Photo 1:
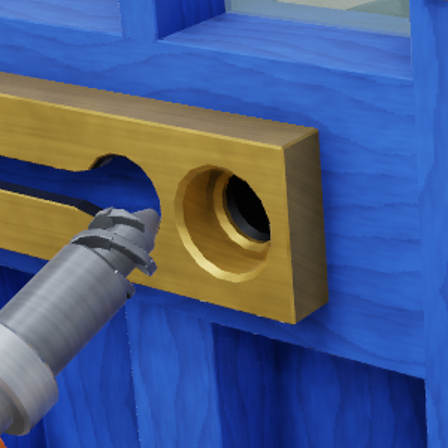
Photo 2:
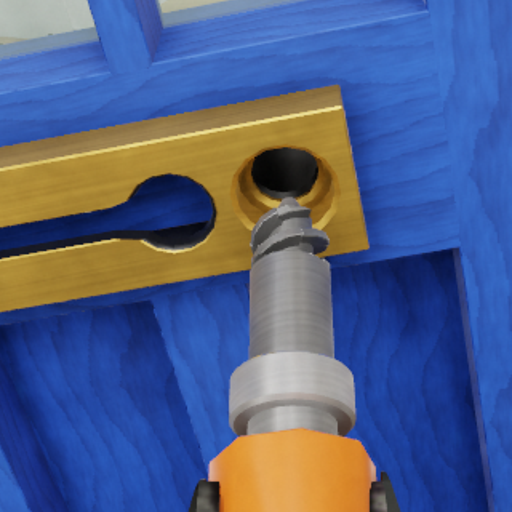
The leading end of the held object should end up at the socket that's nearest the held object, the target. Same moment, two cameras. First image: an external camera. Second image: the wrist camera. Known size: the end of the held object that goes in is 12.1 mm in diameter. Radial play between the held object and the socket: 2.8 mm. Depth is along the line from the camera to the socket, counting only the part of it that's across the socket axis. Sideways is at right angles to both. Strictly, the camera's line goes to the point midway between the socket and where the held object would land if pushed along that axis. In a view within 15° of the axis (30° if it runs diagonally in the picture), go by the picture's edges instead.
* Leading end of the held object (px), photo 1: (155, 213)
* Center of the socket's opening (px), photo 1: (223, 223)
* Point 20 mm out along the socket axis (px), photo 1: (140, 269)
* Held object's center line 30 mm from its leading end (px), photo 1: (20, 351)
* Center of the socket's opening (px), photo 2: (285, 193)
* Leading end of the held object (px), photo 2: (289, 200)
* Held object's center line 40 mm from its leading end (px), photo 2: (292, 438)
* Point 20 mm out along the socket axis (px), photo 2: (286, 254)
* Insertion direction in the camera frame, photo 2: [-0.01, -0.48, 0.88]
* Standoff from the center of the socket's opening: 18.2 mm
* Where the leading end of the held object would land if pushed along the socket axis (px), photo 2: (288, 148)
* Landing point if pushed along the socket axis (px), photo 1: (230, 173)

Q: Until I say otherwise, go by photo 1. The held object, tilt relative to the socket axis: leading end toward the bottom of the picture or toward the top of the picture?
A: Up

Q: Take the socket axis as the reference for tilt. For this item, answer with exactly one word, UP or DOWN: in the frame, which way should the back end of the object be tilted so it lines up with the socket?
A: UP

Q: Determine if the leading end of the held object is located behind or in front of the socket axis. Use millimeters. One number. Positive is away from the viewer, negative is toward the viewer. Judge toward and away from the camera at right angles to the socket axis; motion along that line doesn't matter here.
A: -6.5

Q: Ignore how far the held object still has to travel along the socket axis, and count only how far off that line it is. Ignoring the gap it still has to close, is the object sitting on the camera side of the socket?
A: Yes

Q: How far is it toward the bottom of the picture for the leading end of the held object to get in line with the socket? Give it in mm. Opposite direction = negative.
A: 6.3

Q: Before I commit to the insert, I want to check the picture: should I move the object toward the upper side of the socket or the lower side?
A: Move it toward the lower side in the picture.

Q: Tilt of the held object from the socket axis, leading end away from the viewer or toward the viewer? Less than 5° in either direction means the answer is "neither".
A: Toward

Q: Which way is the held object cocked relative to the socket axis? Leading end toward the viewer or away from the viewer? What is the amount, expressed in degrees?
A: Toward, 15°

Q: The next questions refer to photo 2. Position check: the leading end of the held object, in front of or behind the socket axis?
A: In front

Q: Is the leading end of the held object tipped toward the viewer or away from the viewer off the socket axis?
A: Toward

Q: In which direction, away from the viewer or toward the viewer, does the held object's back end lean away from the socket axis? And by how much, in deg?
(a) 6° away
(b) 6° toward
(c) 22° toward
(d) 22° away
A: d

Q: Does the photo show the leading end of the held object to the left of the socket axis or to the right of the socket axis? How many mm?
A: Right, 0.7 mm

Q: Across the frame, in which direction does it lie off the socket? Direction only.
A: right
